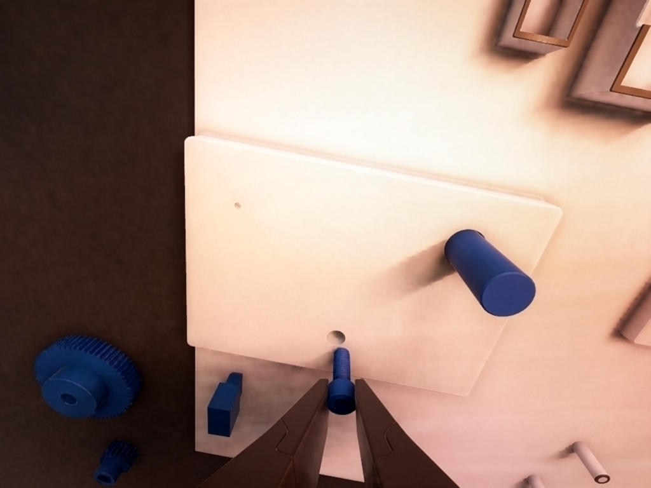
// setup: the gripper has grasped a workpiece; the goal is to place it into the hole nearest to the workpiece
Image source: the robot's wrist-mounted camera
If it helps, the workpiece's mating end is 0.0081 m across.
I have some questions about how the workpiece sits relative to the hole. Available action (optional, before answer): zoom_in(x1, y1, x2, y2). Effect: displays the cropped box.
zoom_in(250, 300, 370, 420)
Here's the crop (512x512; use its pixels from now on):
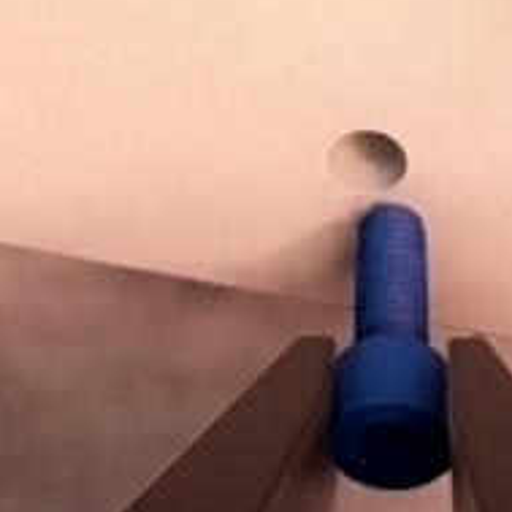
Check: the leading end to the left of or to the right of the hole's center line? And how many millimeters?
3 mm right
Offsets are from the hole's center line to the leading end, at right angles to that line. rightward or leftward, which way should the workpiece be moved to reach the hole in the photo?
leftward
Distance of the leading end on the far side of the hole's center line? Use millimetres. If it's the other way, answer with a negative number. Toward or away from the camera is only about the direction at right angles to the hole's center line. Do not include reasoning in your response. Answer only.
9
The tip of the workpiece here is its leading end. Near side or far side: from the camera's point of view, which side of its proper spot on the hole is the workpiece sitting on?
Far side
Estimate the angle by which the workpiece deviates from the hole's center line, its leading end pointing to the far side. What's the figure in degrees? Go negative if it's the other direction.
-1
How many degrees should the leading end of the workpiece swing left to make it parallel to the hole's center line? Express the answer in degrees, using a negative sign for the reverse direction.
-1
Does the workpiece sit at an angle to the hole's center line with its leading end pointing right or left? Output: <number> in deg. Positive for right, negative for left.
-1
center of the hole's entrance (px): (366, 163)
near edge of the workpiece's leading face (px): (392, 203)
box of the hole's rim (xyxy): [329, 132, 405, 193]
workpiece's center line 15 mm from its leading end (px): (391, 335)
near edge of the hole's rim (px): (367, 131)
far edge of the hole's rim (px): (365, 193)
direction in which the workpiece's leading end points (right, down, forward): [0.05, -0.40, 0.91]
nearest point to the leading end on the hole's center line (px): (366, 171)
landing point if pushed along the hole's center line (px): (391, 222)
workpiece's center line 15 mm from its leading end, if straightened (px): (389, 333)
